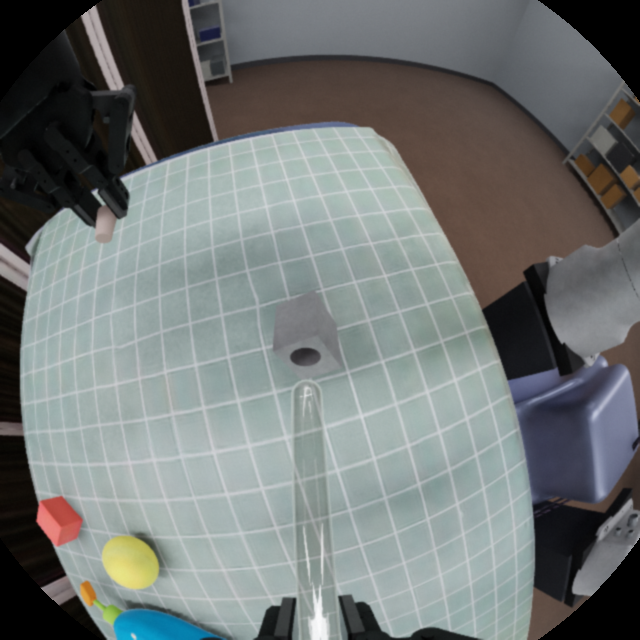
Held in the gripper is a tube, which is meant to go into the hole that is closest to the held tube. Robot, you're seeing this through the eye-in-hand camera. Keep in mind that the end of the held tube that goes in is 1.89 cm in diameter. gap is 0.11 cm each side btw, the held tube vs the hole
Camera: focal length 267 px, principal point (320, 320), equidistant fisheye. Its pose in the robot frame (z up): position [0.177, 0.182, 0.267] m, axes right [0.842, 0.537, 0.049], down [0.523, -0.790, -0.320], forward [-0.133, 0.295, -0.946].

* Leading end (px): (306, 381)
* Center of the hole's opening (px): (305, 357)
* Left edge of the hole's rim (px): (290, 357)
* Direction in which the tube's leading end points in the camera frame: [-0.06, -0.71, 0.71]
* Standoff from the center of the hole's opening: 21.1 mm
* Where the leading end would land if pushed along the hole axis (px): (305, 355)
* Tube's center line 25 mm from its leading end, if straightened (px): (307, 417)

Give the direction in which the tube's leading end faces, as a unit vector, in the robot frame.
[-0.51, 0.73, -0.45]

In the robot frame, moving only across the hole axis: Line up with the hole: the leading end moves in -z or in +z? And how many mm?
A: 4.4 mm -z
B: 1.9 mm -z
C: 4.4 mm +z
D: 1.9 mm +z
B

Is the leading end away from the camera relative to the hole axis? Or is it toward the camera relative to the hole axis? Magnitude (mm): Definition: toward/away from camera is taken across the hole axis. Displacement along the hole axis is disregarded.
2.2 mm toward

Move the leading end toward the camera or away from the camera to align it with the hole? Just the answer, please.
Away

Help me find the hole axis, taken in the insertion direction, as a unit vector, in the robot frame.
[-0.52, 0.74, -0.44]
